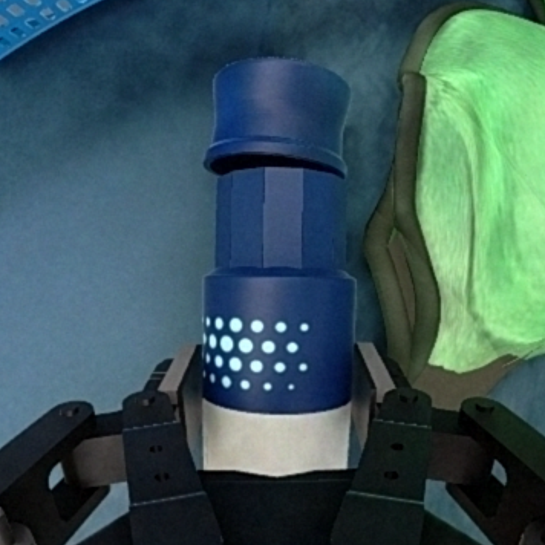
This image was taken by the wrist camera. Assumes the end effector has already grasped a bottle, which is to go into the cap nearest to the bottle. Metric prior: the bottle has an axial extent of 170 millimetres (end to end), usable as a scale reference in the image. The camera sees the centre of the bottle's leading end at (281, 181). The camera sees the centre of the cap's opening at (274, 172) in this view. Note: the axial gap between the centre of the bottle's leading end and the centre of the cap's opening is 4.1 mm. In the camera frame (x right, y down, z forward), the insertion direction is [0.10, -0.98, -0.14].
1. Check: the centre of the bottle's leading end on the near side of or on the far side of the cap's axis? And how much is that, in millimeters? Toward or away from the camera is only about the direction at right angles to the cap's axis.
Unclear from this view: somewhere between 8.0 mm to the near side and 2.0 mm to the far side. I'd look again from closer, or from another side.
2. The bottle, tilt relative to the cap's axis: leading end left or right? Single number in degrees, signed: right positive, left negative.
-4
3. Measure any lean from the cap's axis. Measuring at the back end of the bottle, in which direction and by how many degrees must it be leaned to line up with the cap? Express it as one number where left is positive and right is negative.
+4°
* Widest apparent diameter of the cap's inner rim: 130 px
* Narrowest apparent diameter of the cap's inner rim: 29 px
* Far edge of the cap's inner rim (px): (273, 185)
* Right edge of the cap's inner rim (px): (338, 179)
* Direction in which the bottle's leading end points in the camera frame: [0.02, -0.99, -0.15]
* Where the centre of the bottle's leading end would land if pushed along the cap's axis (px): (282, 169)
